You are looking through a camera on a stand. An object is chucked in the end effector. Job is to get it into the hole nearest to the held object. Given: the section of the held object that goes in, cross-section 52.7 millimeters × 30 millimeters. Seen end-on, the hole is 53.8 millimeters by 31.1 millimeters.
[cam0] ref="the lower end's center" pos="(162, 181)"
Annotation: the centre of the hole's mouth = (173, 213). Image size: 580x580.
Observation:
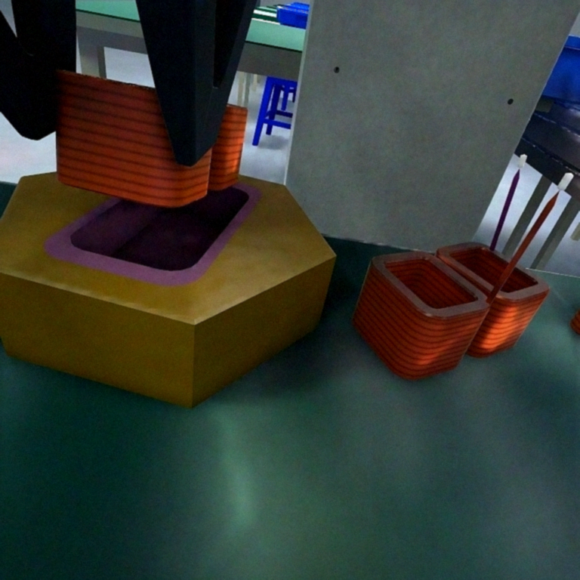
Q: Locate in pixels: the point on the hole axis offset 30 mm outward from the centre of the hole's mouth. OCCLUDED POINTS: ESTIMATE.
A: (172, 97)
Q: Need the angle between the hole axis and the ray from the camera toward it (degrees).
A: 64
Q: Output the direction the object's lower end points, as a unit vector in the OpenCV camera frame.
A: [-0.19, 0.90, 0.39]
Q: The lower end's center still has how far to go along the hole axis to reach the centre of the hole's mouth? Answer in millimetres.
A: 7.4 mm
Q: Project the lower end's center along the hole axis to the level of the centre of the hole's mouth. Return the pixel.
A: (163, 206)
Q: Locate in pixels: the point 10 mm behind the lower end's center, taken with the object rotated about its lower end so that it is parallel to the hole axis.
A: (162, 144)
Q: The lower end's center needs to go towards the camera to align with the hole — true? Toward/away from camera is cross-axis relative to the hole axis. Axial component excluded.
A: yes
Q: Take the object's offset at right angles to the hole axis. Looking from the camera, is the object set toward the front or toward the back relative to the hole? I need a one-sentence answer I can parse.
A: It is set toward the back.
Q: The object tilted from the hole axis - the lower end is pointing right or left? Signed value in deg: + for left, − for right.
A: 5
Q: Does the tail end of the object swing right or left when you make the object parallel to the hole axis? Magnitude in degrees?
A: 5 deg left
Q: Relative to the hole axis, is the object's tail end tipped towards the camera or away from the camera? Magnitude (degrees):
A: 11 deg away
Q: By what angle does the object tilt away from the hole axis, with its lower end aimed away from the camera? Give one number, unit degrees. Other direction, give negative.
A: -11
